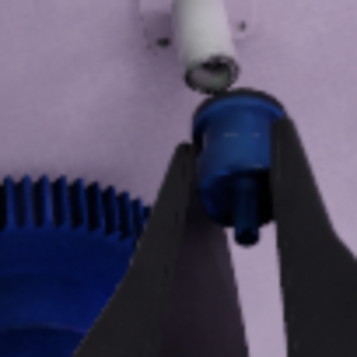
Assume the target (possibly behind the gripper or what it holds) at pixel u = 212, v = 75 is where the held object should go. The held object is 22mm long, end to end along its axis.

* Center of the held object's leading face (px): [239, 122]
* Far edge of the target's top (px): [217, 94]
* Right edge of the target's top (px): [240, 69]
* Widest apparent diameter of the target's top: 57 px
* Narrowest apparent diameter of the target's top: 39 px
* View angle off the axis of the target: 47°
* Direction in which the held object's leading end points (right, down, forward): [0.01, -0.58, 0.82]
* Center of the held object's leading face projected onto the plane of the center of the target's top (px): [231, 89]
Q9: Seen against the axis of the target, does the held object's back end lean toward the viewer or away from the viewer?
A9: Toward
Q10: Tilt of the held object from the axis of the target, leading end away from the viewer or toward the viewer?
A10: Away
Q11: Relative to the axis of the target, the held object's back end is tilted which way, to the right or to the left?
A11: Left
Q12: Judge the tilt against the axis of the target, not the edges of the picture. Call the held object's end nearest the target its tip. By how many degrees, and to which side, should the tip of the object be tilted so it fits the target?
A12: 7° to the left
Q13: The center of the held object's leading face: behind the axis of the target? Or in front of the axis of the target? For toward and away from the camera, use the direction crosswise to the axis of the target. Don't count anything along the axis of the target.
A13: Behind
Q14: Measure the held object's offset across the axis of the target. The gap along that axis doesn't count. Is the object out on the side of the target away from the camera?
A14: Yes
